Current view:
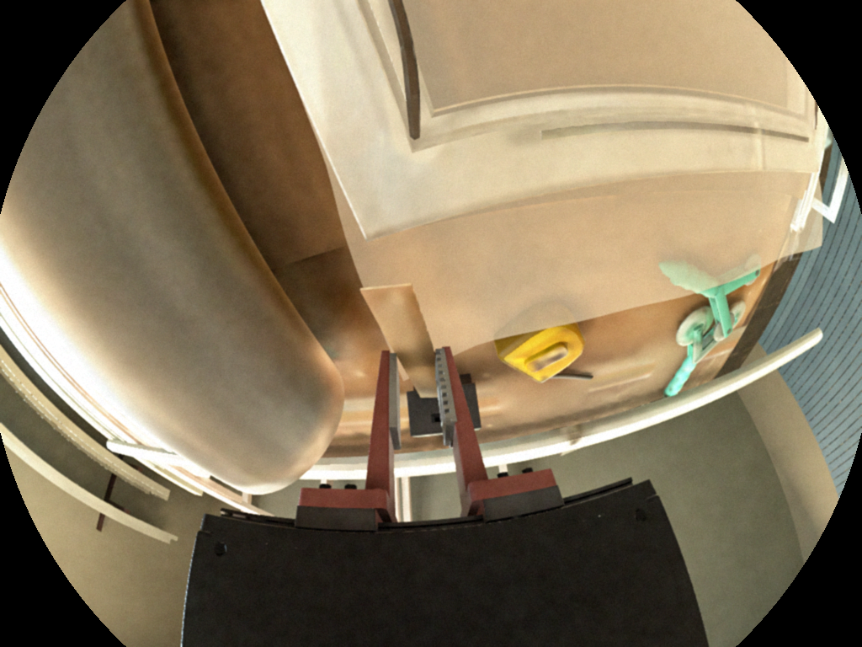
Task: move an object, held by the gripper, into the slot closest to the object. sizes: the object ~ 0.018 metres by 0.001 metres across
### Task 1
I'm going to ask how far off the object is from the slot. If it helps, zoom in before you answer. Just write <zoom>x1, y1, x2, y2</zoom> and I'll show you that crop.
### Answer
<zoom>380, 350, 480, 450</zoom>
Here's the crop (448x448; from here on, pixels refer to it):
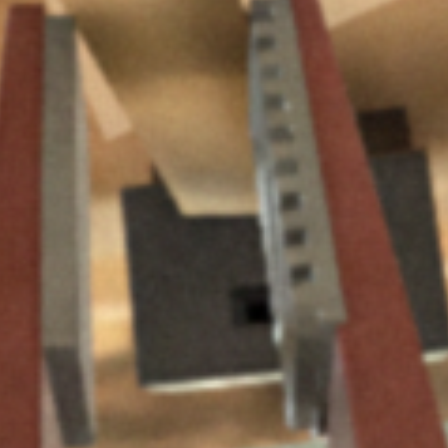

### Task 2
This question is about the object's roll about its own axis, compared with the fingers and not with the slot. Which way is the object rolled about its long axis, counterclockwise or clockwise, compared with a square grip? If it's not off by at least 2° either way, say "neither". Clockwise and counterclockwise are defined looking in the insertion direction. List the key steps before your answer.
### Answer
Across its leading end, its midline runs from [184, 211] to [313, 207]
Square in the fingers, that would run from [184, 218] to [313, 200]
So it's rolled about 7° clockwise
=> clockwise

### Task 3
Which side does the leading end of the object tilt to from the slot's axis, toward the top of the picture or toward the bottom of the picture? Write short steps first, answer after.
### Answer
Leading end at [248, 209]
50 mm back along its center line: [173, 48]
If it were straight, that would be at [209, 138]
The difference has a component of 93.0 px toward the top of the picture
At about 9.3 px/mm, that's 93.0 / 9.3 = 10.0 mm
Its rear end leans asin(10.0 / 50) = 12° that way, so its leading end points toward the bottom of the picture
=> down

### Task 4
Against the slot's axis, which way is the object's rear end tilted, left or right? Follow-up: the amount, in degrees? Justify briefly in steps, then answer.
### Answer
Leading end at [248, 209]
50 mm back along its center line: [173, 48]
If it were straight, that would be at [209, 138]
The difference has a component of 37.3 px left
At about 9.53 px/mm, that's 37.3 / 9.53 = 3.9 mm
Its rear end leans asin(3.9 / 50) = 4° that way, so its leading end points right
=> left, 4°

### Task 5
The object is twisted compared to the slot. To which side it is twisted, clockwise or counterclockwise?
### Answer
Clockwise

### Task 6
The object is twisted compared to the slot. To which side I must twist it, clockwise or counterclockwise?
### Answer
Counterclockwise

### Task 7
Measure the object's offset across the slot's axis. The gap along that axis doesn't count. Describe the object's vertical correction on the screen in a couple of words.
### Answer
Move it down

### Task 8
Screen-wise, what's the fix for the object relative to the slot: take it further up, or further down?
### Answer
Take it further down on the screen.

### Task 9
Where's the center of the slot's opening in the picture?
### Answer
[304, 299]

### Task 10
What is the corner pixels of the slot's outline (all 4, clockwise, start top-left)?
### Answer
[228, 288], [375, 270], [380, 309], [232, 327]

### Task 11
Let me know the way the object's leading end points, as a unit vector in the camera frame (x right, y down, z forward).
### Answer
[0.17, 0.55, 0.82]

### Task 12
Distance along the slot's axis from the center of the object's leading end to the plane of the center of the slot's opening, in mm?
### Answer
Can't tell exactly from nearly end-on: probably 13 to 36 mm. A side view would help.

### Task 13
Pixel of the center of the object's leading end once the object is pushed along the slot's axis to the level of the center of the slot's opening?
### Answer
[263, 236]
